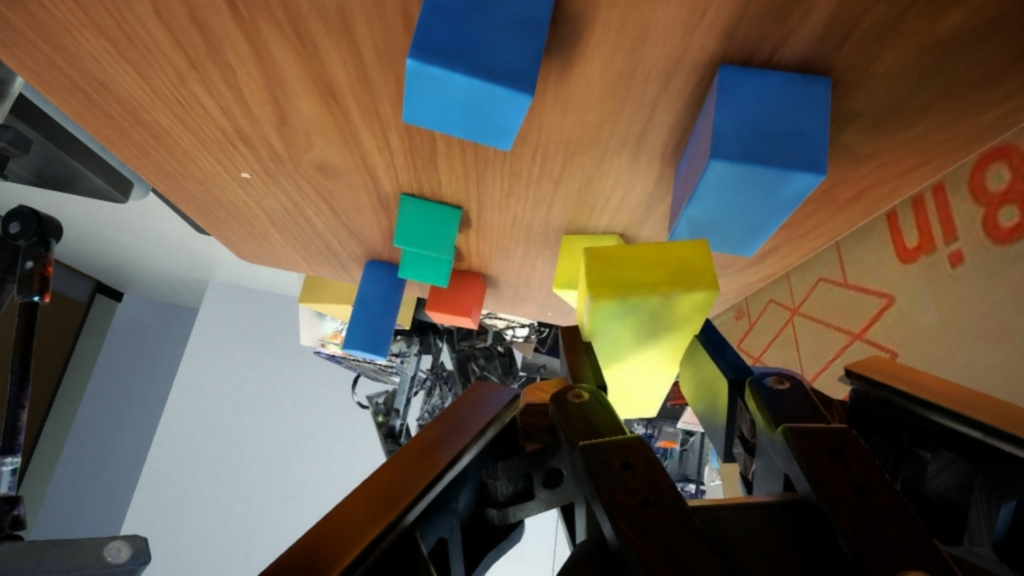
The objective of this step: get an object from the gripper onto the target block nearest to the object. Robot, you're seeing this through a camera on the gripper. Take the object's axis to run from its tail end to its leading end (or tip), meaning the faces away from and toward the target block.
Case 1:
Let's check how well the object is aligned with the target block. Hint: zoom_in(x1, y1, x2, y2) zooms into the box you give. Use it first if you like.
zoom_in(430, 50, 890, 510)
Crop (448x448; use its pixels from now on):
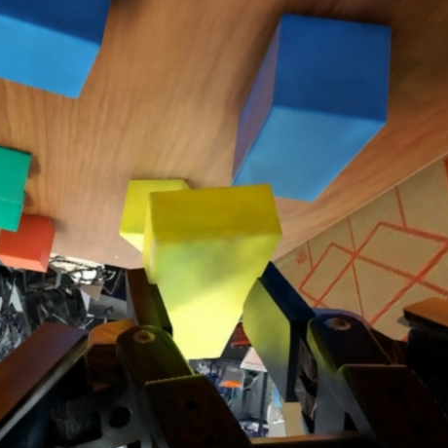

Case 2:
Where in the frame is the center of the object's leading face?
[188, 268]

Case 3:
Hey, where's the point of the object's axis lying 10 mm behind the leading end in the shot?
[192, 299]

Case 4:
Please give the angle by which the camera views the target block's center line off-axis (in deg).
65°

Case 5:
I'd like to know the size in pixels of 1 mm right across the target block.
3.5

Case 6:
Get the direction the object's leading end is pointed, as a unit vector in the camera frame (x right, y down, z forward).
[-0.06, -0.87, 0.49]

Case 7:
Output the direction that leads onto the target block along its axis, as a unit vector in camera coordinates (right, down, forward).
[0.19, -0.94, 0.27]

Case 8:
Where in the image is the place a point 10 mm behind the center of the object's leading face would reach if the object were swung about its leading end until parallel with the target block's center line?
[183, 300]

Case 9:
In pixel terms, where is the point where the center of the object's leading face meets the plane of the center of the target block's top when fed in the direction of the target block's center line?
[203, 161]

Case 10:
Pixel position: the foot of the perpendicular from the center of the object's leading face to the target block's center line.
[283, 277]

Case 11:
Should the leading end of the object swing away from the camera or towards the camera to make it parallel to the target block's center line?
Towards

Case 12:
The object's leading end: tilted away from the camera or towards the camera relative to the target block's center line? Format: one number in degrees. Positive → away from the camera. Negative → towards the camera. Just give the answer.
+11

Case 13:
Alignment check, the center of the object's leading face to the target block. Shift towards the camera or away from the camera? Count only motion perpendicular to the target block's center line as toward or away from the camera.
Towards

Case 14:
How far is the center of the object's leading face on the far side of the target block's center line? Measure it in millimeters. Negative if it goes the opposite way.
+5.4

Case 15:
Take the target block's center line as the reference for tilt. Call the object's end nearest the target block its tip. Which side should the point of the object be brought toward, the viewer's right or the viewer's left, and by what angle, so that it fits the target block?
The viewer's right, 16°

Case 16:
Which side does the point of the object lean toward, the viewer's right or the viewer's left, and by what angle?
The viewer's left, 16°

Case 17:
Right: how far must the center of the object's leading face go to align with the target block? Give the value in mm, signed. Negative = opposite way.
+27.1

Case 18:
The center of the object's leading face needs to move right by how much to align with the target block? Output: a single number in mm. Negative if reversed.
+27.1

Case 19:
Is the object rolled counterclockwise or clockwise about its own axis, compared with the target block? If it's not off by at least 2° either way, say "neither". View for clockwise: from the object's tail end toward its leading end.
neither
